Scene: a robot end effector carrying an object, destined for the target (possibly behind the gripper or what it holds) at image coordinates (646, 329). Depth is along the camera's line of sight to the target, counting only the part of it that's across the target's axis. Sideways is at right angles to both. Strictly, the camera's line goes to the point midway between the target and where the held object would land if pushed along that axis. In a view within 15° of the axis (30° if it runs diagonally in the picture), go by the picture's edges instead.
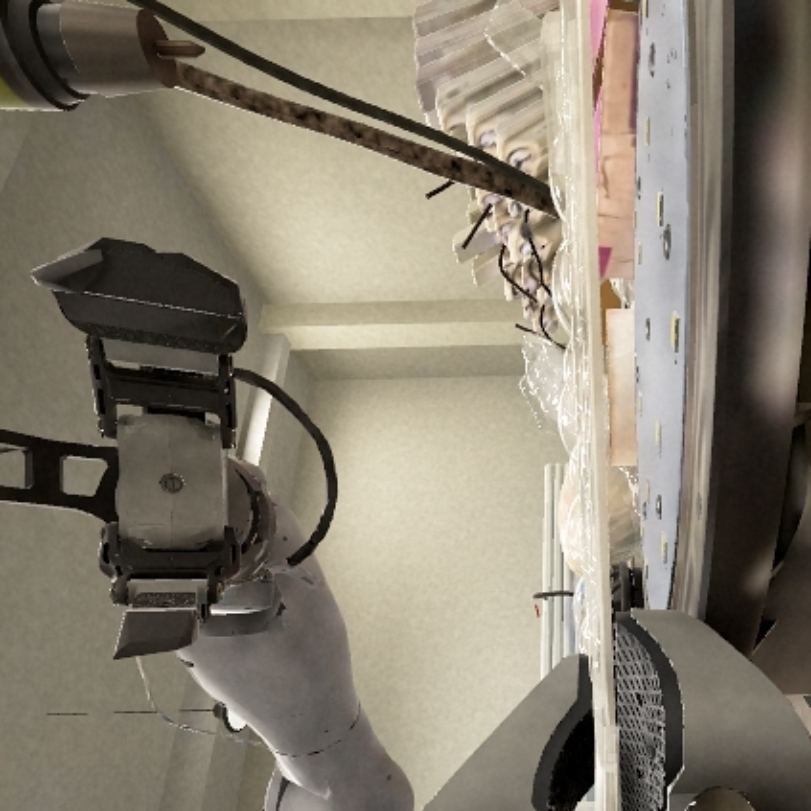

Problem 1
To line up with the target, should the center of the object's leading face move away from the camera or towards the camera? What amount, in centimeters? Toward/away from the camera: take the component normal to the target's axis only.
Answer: Hard to tell from this view: somewhere between 1.90 cm towards and 0.50 cm away. A closer look or another angle would help.
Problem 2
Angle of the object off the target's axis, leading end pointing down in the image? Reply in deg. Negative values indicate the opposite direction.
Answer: -0.6
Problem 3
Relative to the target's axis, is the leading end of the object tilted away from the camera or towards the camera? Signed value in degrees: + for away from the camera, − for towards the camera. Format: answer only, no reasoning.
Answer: -0.1
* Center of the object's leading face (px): [604, 405]
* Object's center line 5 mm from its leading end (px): [586, 405]
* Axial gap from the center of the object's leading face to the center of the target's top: 1.14 cm
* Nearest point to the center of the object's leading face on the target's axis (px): [602, 330]
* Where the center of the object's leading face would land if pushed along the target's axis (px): [644, 404]
